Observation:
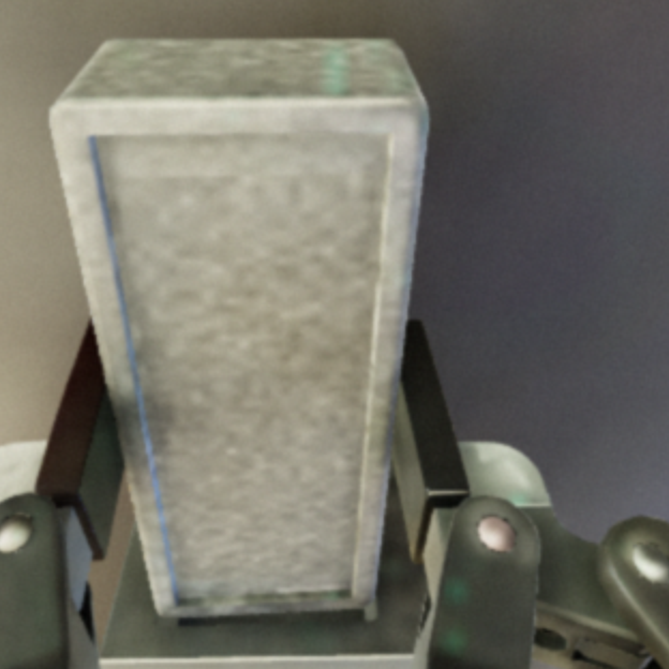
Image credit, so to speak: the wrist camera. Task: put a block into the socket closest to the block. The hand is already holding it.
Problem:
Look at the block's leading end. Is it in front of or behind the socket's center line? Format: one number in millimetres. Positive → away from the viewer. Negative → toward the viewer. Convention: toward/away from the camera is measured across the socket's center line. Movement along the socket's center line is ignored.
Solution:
-0.2
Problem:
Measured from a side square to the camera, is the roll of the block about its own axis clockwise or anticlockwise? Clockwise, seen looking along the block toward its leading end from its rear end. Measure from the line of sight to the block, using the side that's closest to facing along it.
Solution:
Clockwise
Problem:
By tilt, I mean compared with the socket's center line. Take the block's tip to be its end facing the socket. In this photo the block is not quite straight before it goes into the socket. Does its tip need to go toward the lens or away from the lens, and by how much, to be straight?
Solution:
Toward the lens, 6°
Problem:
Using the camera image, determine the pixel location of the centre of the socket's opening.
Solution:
(269, 563)
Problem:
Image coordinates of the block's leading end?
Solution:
(268, 557)
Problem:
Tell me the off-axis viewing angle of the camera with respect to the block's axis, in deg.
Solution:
31°
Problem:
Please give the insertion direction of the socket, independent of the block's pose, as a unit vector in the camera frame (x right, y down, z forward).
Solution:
[-0.01, 0.90, 0.44]
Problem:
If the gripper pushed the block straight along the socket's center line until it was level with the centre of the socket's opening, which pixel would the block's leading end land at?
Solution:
(268, 564)
